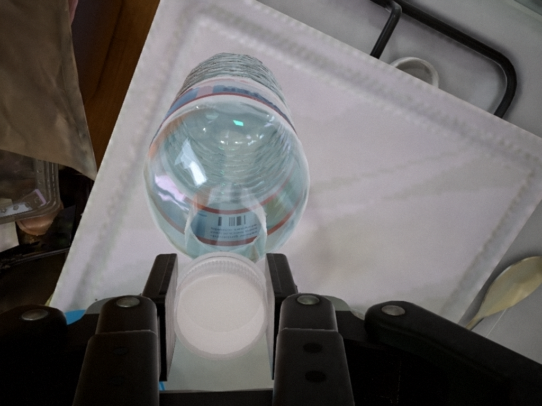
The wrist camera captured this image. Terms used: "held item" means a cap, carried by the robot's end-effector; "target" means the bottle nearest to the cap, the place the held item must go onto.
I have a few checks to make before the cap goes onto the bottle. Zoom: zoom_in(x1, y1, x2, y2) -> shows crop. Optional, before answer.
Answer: zoom_in(80, 136, 350, 406)
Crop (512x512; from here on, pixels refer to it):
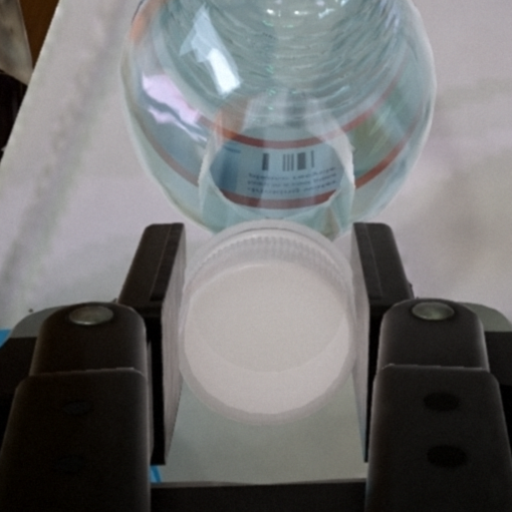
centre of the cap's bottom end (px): (268, 303)
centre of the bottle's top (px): (276, 197)
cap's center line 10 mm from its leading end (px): (267, 331)
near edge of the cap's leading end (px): (271, 218)
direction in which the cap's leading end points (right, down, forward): [-0.07, -0.25, 0.97]
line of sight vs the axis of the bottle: 26 degrees
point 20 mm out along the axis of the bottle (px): (274, 260)
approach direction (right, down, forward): [-0.06, -0.37, 0.93]
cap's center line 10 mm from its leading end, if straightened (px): (267, 338)
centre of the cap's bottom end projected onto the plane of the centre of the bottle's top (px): (269, 286)

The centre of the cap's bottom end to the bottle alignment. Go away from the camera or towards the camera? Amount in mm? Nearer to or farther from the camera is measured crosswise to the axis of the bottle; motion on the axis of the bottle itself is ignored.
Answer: 16.1 mm towards

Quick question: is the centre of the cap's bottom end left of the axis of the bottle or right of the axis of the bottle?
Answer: left

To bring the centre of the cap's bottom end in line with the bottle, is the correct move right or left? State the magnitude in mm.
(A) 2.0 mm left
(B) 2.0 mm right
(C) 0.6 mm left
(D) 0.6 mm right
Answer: D

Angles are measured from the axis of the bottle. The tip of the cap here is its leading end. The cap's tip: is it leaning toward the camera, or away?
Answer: away

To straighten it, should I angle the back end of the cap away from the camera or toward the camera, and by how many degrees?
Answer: Away from the camera, 7 degrees
